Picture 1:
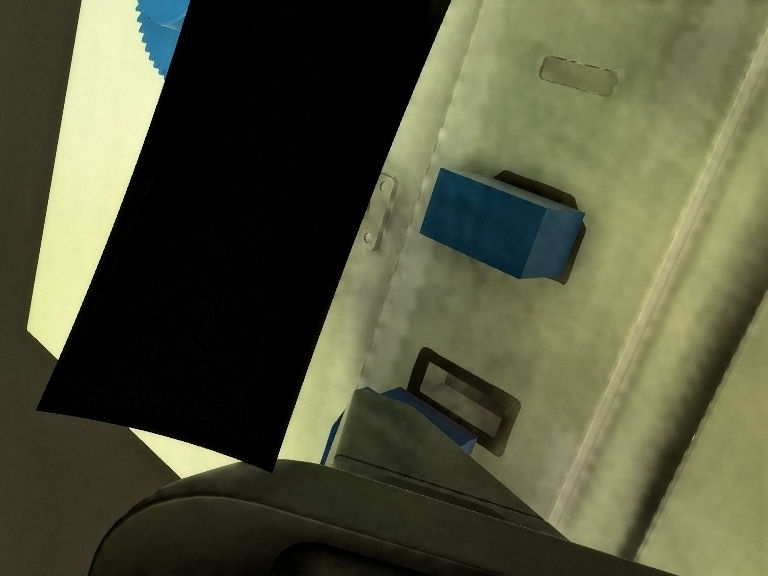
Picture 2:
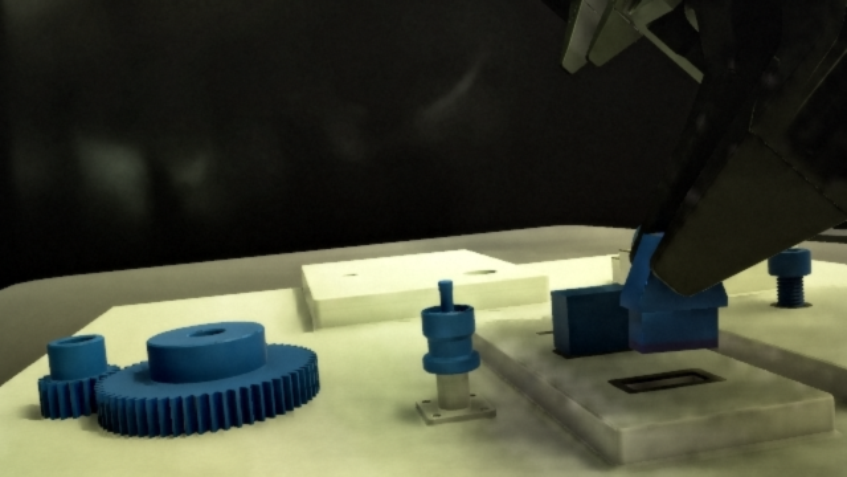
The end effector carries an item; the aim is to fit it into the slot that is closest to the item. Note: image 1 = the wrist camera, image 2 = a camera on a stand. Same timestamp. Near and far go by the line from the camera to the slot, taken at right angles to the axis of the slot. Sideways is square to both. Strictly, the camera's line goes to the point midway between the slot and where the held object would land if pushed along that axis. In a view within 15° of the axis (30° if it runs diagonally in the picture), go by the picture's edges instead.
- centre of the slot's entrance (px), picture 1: (459, 399)
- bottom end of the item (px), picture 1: (432, 425)
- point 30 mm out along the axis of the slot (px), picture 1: (365, 431)
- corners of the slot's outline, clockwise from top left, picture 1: (427, 360), (507, 407), (493, 440), (416, 392)
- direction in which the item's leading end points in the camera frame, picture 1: [0.58, -0.08, 0.81]
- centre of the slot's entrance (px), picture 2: (665, 380)
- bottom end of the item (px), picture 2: (673, 347)
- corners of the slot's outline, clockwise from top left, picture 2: (619, 381), (693, 371), (711, 379), (634, 390)
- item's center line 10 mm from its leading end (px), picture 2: (673, 304)
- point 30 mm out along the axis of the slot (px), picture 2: (658, 253)
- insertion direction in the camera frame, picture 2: [0.08, 0.99, 0.08]
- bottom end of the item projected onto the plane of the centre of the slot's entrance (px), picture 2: (675, 384)
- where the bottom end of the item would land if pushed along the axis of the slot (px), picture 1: (455, 416)
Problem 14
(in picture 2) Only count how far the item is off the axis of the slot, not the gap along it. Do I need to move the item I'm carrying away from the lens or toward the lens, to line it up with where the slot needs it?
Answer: I need to move it away from the lens.
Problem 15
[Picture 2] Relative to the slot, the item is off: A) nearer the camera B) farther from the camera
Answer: A
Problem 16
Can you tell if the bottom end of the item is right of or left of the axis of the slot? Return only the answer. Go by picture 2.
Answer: right
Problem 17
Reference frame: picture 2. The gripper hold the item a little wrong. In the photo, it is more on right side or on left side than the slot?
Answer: Right side
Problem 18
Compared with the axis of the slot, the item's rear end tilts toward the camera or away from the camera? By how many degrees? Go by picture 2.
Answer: 0 degrees
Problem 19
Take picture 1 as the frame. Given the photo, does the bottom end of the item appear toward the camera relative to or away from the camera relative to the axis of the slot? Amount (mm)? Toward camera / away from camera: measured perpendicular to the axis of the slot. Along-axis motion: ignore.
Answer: away, 2.3 mm
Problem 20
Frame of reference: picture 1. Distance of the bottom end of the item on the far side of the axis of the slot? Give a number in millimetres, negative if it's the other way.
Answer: 2.3
